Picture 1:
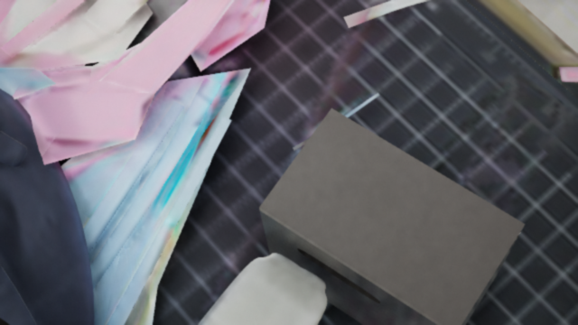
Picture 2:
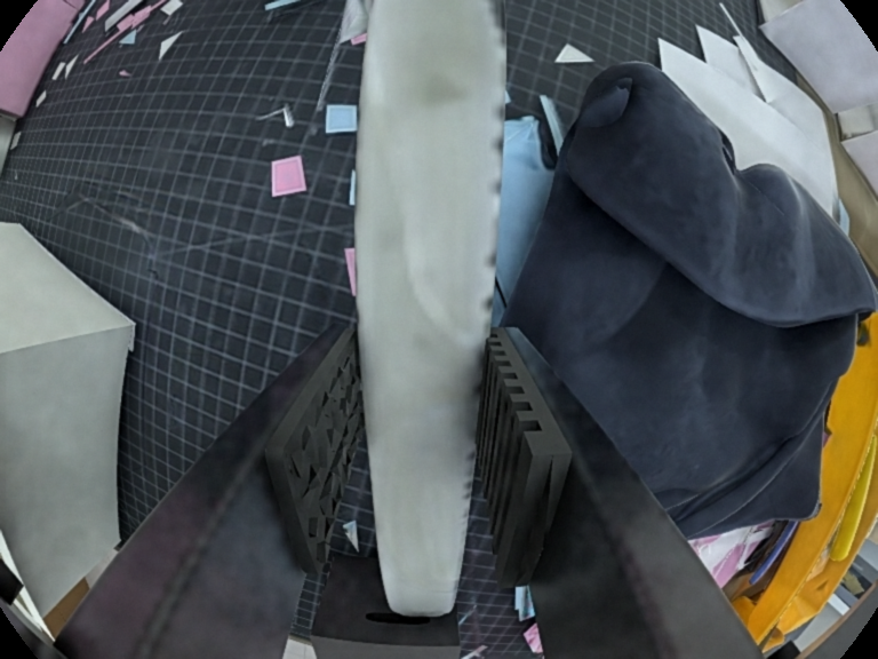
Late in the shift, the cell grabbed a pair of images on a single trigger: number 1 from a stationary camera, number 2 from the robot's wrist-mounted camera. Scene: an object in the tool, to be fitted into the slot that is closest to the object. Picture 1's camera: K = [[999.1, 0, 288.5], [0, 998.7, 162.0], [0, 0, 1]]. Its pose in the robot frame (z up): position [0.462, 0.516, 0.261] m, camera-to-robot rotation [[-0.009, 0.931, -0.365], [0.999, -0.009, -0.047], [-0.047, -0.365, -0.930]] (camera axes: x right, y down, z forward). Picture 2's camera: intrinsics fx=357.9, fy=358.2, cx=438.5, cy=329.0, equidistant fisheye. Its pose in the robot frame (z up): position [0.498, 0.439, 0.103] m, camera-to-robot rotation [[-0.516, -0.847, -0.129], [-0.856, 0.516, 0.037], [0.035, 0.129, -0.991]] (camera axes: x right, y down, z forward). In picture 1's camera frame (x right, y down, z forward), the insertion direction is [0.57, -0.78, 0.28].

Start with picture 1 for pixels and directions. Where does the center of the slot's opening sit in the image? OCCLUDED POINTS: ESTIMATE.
(338, 275)

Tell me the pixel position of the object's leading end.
(301, 267)

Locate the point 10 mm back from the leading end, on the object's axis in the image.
(280, 295)

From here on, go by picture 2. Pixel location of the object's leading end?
(421, 614)

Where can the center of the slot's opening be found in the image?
(397, 618)

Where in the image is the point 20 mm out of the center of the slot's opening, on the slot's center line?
(396, 589)

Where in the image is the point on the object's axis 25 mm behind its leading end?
(421, 589)

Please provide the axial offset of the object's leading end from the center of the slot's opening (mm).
3.5

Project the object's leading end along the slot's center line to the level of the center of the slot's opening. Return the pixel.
(421, 619)

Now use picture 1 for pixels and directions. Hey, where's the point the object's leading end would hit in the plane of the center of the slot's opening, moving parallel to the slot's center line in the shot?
(308, 256)

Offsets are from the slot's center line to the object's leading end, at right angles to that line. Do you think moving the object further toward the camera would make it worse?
No

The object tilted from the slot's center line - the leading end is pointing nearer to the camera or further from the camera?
further

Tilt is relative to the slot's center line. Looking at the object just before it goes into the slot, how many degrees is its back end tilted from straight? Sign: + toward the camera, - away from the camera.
+15°
